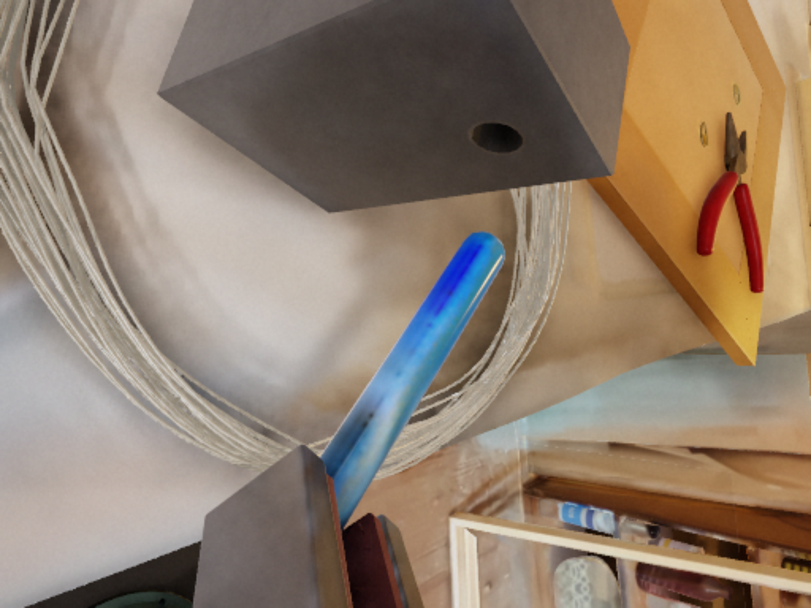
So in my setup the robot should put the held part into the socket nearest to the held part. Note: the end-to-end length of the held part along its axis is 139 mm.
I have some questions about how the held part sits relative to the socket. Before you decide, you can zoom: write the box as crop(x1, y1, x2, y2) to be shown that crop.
crop(280, 30, 690, 440)
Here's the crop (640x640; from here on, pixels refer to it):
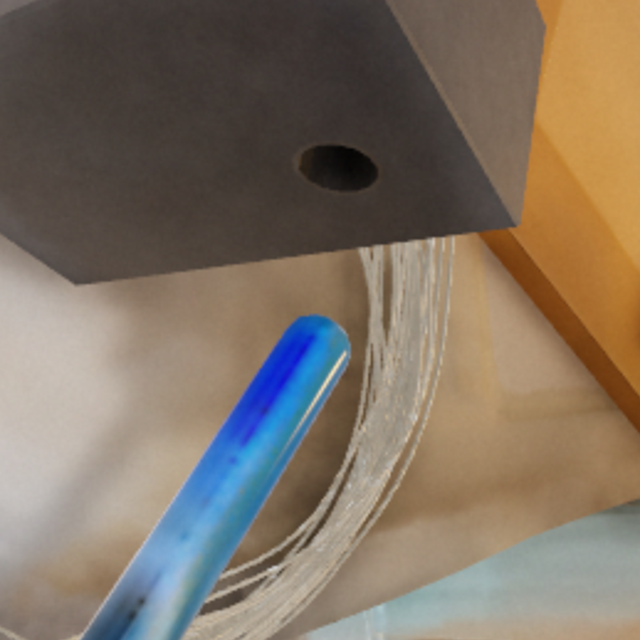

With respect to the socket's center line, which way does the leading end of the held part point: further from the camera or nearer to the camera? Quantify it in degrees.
16 degrees further

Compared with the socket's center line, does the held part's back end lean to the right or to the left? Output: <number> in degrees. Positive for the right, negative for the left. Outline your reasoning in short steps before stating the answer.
Leading end at (326, 332)
30 mm back along its center line: (211, 511)
If it were straight, that would be at (283, 559)
The difference has a component of 78.0 px to the left
At about 8.62 px/mm, that's 78.0 / 8.62 = 9.0 mm
Its back end leans asin(9.0 / 30) = 17° that way, so its leading end points to the right
Answer: -17

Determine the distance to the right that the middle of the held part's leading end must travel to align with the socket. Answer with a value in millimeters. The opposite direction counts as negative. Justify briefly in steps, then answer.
Leading end at (326, 332), socket at (337, 169)
Gap along the axis ≈ 25.0 mm
Pushed straight in, it lands at (358, 165)
Its miss has a component of 19.3 px to the right
Scale that way ≈ 7.31 px/mm
Offset = 19.3 / 7.31 = 2.6 mm
Answer: -2.6
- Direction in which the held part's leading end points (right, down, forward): [0.50, -0.73, 0.47]
